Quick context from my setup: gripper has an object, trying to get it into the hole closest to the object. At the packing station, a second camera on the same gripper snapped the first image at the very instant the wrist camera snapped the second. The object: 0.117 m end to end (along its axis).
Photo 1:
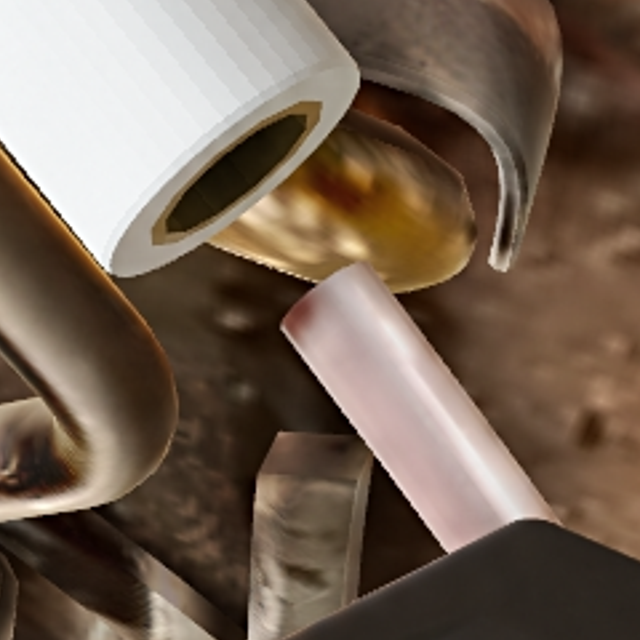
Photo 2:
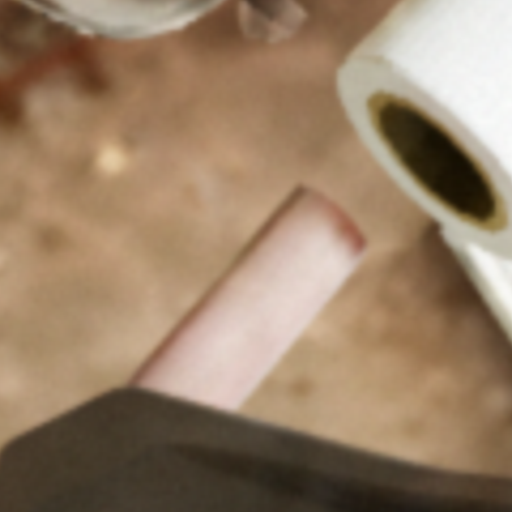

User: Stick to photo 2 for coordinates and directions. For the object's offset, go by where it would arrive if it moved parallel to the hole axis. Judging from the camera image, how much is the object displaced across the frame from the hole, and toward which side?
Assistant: 3.1 mm toward the left
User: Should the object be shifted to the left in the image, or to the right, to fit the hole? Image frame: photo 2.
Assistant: It should be shifted to the right.
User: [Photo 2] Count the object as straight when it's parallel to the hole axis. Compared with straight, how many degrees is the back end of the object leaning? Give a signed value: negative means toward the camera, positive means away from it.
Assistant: -3°
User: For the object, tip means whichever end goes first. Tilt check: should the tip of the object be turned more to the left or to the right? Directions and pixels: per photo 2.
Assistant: right
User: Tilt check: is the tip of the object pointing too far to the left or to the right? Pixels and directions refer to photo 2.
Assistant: left
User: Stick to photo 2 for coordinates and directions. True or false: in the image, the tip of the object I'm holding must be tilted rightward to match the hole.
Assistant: True
